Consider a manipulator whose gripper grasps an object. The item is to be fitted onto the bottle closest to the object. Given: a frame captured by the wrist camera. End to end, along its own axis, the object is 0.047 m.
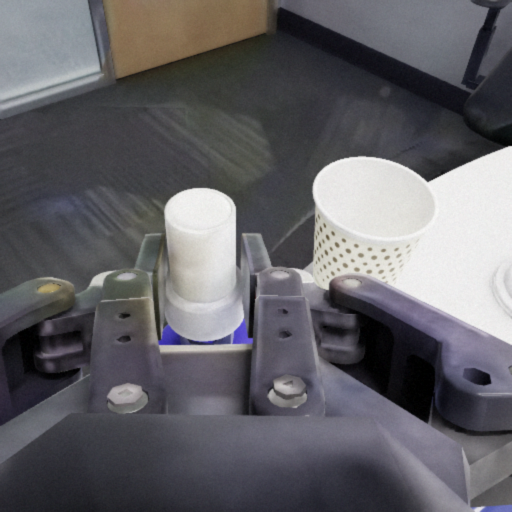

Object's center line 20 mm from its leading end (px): (203, 271)
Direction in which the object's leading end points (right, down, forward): [-0.04, 0.72, 0.69]
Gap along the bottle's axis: 26.7 mm
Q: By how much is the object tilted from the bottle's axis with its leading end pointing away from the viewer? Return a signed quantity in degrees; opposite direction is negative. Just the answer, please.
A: -1.2
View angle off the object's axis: 39.9 deg
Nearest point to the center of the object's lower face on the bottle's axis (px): (204, 281)
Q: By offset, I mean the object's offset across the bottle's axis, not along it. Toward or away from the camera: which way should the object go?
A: Away from the camera
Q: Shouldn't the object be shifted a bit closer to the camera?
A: No
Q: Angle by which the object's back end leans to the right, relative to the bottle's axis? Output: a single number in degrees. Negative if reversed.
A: 0.4
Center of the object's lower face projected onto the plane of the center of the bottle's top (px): (207, 351)
